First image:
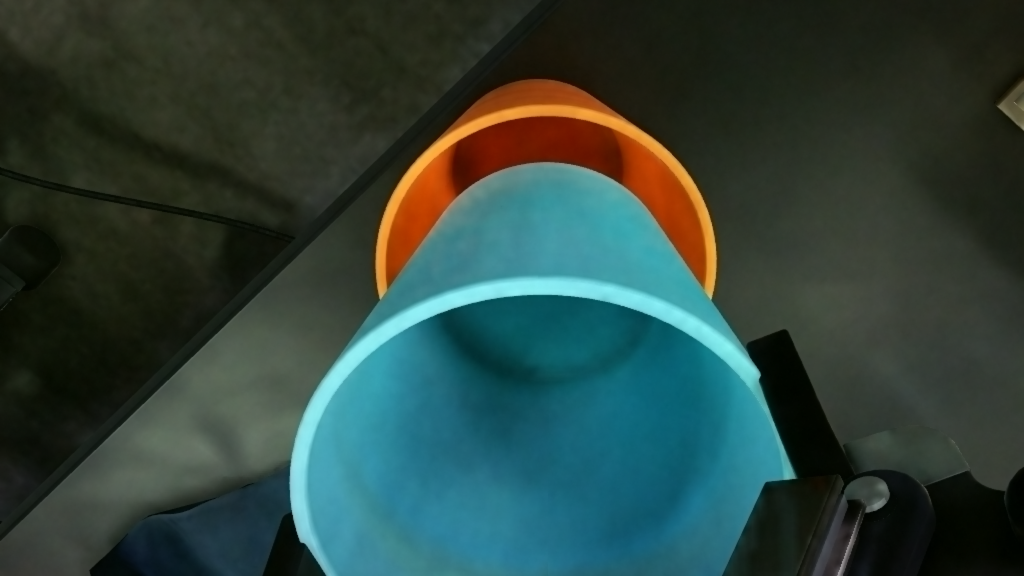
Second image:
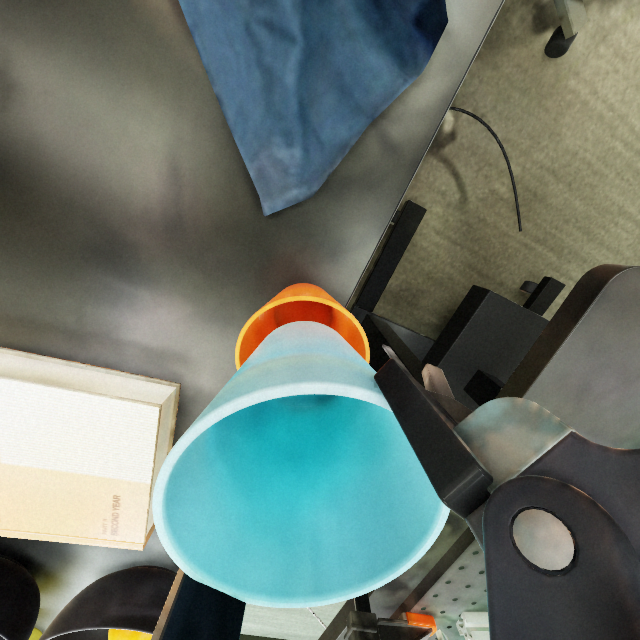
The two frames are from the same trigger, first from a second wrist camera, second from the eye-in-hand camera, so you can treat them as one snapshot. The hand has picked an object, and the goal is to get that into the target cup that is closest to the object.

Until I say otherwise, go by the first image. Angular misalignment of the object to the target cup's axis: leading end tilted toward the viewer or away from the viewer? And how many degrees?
Toward, 2°
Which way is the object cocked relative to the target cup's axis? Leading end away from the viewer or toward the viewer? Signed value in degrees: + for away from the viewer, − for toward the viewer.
-2
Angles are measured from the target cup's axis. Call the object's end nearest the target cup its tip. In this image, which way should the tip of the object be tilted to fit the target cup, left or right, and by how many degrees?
Left, 2 degrees
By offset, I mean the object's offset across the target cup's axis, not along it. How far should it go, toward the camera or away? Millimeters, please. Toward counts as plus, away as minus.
-1.0 mm
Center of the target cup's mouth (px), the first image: x=546, y=273
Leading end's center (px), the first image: x=546, y=276
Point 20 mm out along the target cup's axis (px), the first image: x=549, y=309
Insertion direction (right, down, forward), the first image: [0.00, -0.40, 0.92]
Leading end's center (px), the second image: x=304, y=366
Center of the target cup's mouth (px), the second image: x=303, y=361
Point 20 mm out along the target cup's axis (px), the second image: x=303, y=380
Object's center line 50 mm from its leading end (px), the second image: x=306, y=426
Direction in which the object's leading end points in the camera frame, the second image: [-0.08, -0.30, 0.95]
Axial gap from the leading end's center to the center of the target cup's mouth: 4.4 mm
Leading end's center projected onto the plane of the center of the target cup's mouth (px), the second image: x=304, y=362
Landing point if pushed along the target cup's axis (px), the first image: x=546, y=269
